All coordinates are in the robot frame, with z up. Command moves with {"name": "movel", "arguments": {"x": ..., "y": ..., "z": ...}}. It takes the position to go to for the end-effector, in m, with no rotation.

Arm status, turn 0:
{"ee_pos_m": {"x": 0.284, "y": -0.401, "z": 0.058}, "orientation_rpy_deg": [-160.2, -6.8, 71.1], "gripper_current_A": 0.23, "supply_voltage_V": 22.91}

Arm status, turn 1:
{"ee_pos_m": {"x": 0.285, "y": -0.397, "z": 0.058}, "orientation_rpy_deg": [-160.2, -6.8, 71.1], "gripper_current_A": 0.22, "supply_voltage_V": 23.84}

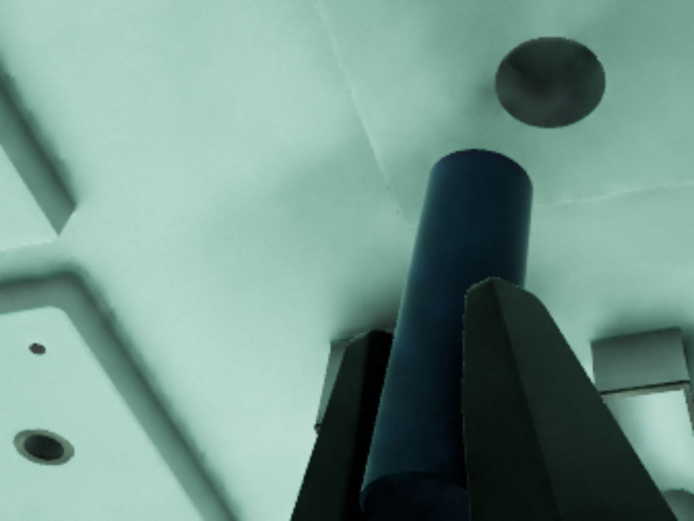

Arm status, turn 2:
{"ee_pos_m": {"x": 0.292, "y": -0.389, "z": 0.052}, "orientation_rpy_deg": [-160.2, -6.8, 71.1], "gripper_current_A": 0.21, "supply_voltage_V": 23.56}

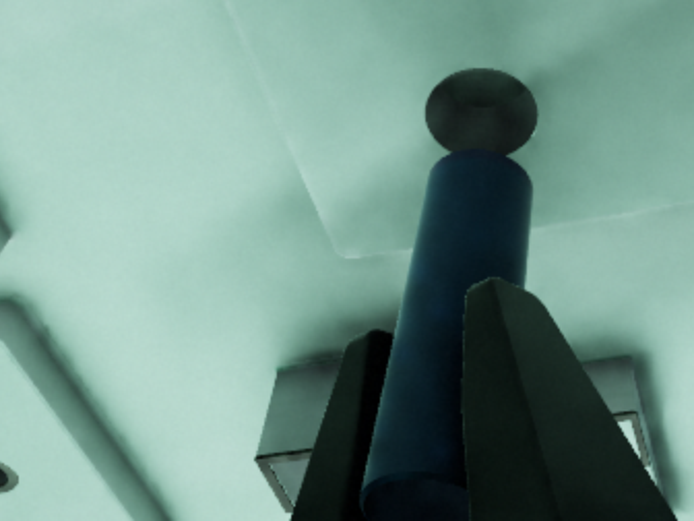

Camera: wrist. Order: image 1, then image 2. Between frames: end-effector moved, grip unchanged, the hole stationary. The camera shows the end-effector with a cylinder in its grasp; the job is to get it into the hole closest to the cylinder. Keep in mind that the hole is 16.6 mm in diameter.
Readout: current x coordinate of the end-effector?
0.292

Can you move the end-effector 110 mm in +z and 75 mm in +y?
{"name": "movel", "arguments": {"x": 0.292, "y": -0.314, "z": 0.162}}
